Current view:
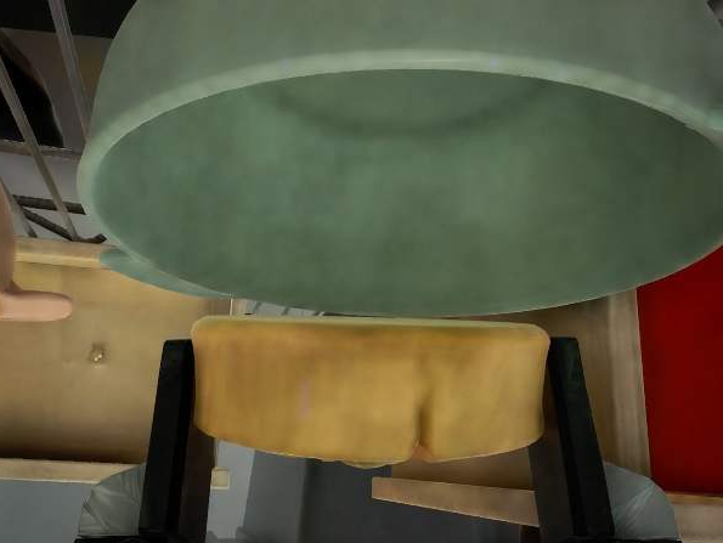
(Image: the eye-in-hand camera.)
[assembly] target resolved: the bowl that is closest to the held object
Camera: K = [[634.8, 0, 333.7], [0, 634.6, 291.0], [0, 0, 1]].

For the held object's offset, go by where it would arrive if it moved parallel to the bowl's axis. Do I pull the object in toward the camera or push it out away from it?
Pull it in toward the camera, 13.8 mm.
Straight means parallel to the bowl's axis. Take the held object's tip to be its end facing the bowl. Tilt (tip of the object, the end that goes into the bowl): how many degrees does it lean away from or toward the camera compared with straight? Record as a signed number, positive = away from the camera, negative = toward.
-14°
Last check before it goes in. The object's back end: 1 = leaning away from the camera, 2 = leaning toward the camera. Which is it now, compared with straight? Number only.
1
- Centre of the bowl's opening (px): [396, 244]
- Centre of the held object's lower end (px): [368, 319]
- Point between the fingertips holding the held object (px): [366, 325]
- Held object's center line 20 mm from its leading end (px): [366, 413]
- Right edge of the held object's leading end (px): [541, 324]
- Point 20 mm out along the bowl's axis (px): [394, 343]
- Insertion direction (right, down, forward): [0.05, -0.96, 0.27]
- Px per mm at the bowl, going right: 5.1
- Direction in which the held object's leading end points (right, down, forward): [0.03, -1.00, 0.02]
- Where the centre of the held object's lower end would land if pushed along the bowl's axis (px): [370, 265]
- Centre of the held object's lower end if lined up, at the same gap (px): [394, 304]
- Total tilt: 14 degrees
